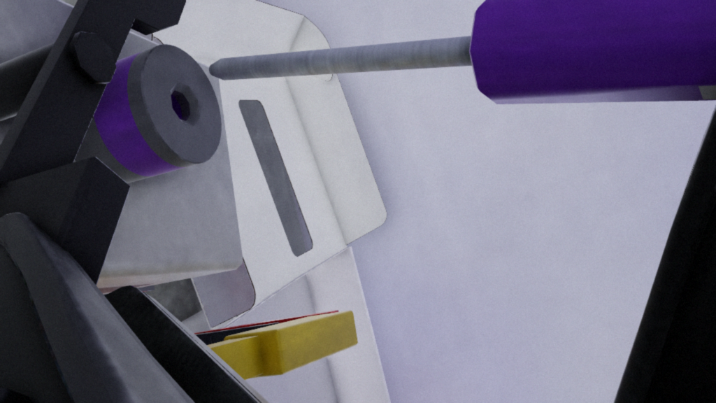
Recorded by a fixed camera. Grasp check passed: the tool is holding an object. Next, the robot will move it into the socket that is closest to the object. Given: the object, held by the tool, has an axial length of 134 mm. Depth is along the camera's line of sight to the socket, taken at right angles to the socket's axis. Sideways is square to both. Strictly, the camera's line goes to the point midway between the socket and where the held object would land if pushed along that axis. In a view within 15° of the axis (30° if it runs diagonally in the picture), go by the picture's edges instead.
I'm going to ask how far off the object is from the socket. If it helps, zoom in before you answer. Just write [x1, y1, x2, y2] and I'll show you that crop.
[100, 0, 310, 210]
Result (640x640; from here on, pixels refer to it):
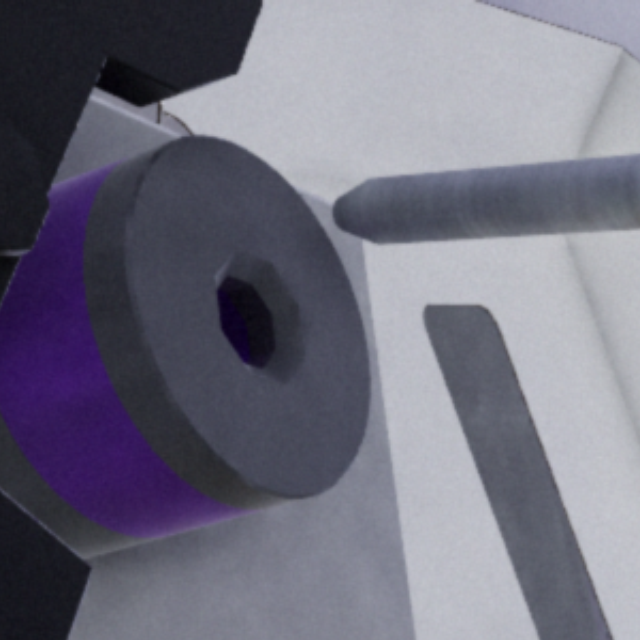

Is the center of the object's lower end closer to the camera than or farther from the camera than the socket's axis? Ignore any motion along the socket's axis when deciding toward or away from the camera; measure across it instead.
Farther

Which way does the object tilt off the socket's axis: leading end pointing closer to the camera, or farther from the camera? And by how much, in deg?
19° farther

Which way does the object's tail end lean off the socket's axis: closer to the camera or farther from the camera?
Closer

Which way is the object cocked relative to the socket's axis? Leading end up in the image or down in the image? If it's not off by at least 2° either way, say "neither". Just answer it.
Up

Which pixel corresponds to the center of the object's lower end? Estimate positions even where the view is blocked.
[343, 213]

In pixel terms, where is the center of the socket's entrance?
[261, 317]

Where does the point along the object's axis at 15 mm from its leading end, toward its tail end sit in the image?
[481, 203]

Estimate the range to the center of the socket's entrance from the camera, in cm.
14.7 cm

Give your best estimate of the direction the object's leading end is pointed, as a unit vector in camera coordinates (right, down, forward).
[-0.81, -0.08, 0.58]

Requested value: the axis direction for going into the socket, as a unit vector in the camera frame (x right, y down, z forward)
[-0.91, 0.20, 0.36]

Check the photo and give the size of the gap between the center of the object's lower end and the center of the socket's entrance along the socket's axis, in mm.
5.3

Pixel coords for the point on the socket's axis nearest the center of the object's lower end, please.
[318, 299]

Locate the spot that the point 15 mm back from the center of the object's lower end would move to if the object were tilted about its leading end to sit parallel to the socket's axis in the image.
[509, 157]

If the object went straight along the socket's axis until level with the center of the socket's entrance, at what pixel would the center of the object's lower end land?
[287, 232]
